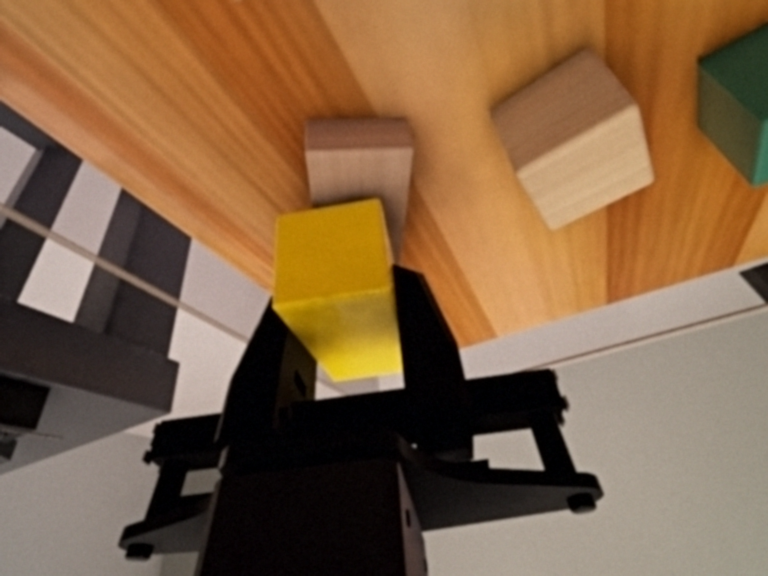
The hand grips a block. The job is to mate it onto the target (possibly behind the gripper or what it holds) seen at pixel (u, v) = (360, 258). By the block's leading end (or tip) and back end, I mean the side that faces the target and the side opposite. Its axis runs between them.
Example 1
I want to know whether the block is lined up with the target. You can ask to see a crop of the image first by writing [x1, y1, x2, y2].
[180, 30, 580, 430]
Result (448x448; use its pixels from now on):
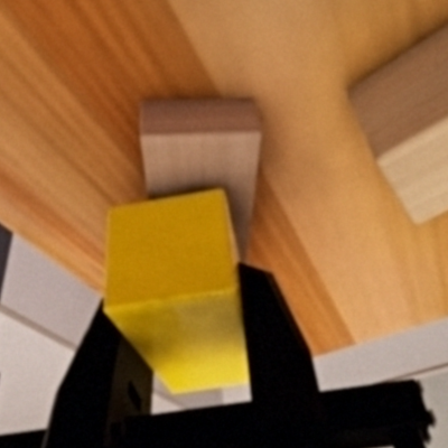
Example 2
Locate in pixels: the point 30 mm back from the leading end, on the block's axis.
[196, 353]
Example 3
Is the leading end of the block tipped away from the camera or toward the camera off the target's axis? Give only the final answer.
Toward
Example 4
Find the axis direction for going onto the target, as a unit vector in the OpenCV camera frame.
[-0.12, -0.82, 0.56]
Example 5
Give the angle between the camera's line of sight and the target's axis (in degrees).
51°
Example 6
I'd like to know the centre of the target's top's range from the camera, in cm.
14.3 cm
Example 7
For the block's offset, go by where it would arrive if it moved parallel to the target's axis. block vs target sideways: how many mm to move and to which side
4 mm, right
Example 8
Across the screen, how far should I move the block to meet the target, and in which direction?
4 mm to the right
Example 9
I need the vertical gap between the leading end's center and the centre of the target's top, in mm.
3 mm
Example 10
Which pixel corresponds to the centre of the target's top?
[202, 255]
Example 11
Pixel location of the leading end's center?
[190, 263]
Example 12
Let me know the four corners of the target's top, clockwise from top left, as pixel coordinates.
[138, 136], [264, 131], [239, 324], [165, 330]
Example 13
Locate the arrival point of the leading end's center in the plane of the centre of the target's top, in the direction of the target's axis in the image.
[190, 255]
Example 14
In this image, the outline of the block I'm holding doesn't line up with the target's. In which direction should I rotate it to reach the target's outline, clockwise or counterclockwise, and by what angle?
Clockwise, 11°.
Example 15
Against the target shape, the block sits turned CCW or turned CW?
CCW
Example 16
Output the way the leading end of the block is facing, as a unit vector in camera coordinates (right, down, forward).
[-0.10, -0.86, 0.51]
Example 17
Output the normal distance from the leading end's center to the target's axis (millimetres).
4 mm
